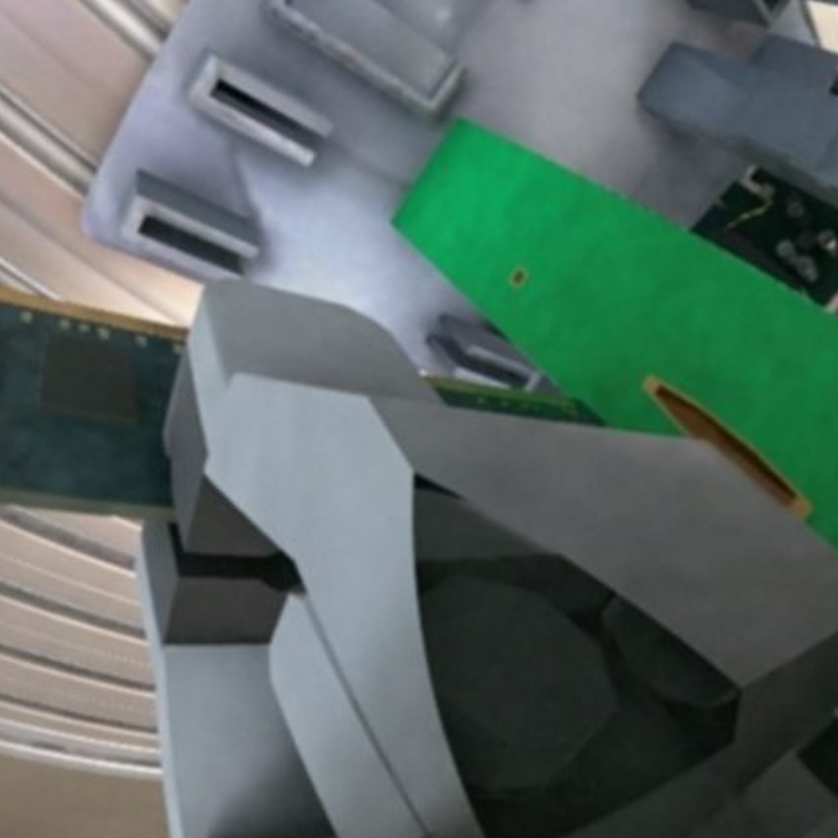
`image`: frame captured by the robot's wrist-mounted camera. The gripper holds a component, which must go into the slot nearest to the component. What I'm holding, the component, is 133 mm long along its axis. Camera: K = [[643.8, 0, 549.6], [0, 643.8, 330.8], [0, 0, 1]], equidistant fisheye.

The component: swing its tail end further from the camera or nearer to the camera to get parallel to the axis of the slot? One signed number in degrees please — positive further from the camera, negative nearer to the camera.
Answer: -1
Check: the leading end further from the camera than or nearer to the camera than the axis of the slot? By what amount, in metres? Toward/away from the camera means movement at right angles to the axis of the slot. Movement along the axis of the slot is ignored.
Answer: further, 0.013 m
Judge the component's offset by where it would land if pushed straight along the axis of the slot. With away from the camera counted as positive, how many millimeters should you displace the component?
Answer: -13 mm
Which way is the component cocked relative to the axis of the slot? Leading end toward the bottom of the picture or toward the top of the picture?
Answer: up
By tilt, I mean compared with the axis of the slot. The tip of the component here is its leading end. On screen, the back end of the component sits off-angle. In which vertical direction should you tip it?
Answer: Up
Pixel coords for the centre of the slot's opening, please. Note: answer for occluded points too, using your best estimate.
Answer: (720, 442)
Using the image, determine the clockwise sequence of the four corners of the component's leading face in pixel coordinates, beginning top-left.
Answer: (582, 400), (695, 504), (690, 511), (578, 407)
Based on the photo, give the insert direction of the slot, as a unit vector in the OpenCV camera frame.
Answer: [0.63, 0.31, 0.71]
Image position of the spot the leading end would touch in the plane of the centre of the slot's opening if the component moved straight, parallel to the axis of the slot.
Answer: (642, 455)
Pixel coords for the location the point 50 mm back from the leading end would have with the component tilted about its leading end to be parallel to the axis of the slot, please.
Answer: (392, 373)
